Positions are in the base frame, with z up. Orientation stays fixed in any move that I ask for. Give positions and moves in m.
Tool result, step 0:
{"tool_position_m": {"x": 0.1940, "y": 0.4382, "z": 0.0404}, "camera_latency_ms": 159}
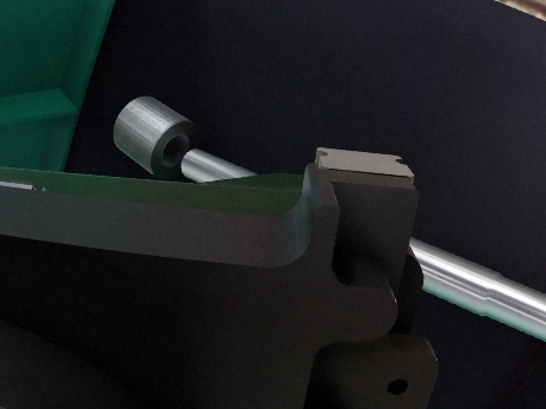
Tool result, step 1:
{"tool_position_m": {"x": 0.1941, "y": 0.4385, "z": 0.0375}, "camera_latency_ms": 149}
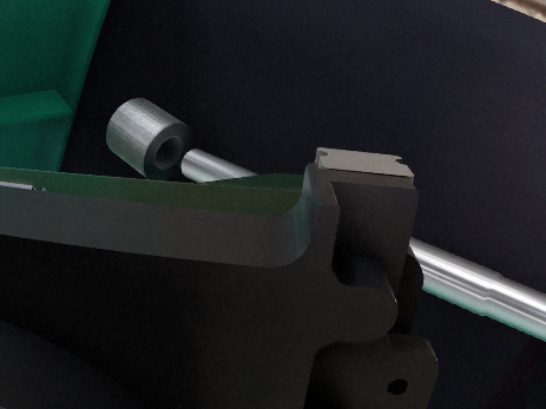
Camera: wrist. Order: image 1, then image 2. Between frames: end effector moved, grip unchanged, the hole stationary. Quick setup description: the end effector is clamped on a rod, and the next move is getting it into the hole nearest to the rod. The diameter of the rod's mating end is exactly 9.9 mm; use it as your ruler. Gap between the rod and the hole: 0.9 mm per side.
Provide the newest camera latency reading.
149 ms

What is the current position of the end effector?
{"x": 0.1941, "y": 0.4385, "z": 0.0375}

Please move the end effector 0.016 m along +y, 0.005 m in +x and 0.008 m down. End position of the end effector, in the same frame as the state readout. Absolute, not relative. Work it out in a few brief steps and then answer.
Now at {"x": 0.1941, "y": 0.4385, "z": 0.0375}
Move by {"x": 0.0050, "y": 0.0160, "z": -0.0080}
x: 0.1941 + 0.0050 = 0.1991
y: 0.4385 + 0.0160 = 0.4545
z: 0.0375 - 0.0080 = 0.0295
Answer: {"x": 0.1991, "y": 0.4545, "z": 0.0295}
